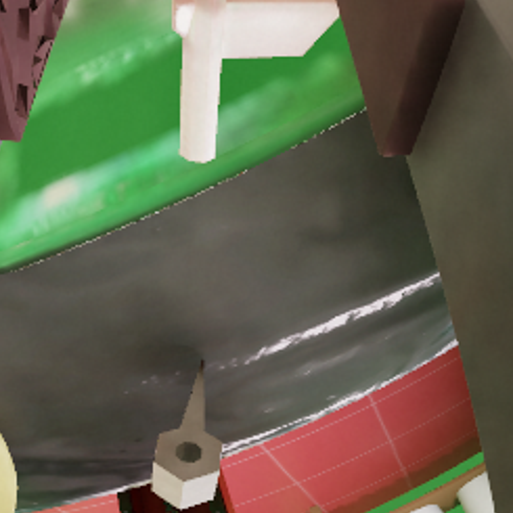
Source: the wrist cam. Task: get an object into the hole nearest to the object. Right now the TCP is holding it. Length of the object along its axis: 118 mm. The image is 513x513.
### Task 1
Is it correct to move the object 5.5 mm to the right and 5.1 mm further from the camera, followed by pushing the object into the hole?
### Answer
Yes. It's already straight, so go ahead.

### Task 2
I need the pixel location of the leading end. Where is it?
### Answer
(197, 153)

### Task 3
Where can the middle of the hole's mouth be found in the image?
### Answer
(188, 452)

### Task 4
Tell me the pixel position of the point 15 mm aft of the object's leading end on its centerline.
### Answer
(202, 81)

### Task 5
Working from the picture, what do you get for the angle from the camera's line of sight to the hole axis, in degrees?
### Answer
29.4

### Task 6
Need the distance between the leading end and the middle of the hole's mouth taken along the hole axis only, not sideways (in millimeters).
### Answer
117.6

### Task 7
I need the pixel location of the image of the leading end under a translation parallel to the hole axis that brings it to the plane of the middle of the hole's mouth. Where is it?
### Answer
(169, 463)
